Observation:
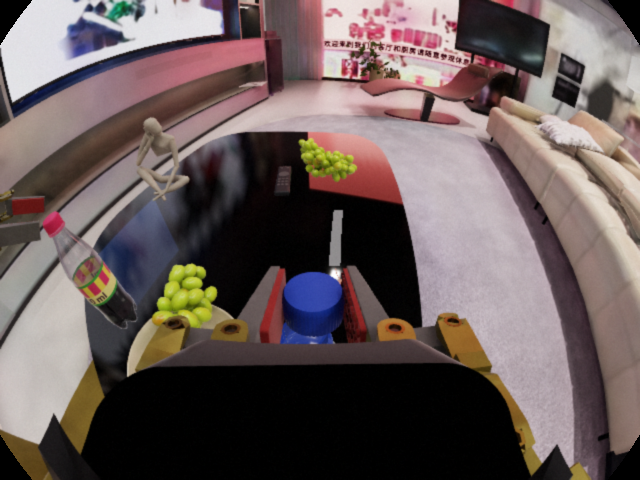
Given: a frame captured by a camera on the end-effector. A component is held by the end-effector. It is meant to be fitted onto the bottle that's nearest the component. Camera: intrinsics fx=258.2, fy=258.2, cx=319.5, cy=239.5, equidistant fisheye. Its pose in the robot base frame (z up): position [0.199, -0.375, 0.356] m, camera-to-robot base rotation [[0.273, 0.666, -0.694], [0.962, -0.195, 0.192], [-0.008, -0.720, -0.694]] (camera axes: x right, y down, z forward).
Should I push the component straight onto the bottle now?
No. Tilt the component's rear end 11.5° nearer to the camera, pivoting on its lower end. Shift the component 0.0057 m to the left and 0.0046 m nearer to the camera. Then push it straight on.

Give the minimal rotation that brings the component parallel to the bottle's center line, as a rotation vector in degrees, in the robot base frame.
[3, 11, 0]

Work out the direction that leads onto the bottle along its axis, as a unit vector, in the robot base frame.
[0.00, 0.00, -1.00]

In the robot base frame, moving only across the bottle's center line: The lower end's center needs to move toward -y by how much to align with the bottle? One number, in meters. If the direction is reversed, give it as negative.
0.0064

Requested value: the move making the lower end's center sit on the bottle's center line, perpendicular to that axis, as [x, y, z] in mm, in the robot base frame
[3.6, -6.4, 0.0]

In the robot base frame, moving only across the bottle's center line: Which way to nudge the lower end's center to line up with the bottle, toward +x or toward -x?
+x
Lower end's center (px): (313, 313)
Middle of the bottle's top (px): (304, 330)
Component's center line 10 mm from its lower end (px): (313, 299)
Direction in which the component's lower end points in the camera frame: [0.00, 0.84, 0.54]
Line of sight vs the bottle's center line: 26.1°
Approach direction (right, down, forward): [0.01, 0.72, 0.69]
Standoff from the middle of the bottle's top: 0.0102 m
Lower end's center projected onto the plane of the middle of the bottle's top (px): (314, 322)
